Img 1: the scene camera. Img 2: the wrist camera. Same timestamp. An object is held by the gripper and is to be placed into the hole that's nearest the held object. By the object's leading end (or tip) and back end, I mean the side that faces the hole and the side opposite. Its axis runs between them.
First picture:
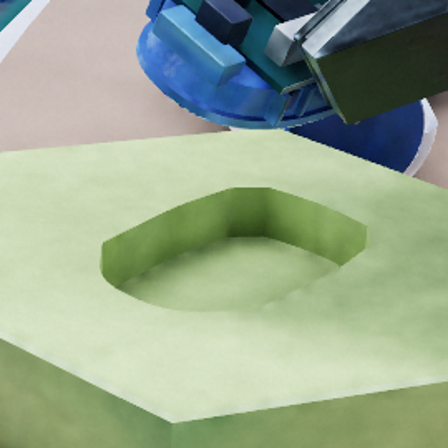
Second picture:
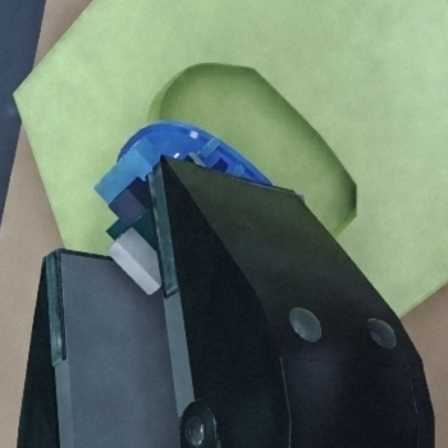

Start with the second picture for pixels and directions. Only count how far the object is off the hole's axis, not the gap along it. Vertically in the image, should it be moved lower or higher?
Higher
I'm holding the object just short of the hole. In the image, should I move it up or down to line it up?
up
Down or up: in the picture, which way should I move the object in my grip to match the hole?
up
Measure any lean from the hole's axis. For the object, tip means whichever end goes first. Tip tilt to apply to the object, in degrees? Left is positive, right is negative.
+14°
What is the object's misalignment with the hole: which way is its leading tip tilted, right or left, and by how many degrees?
Right, 14 degrees
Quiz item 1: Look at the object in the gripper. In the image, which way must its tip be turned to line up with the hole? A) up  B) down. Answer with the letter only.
B
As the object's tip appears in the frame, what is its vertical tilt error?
Tip tilted up
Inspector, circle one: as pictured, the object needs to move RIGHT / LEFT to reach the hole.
Left
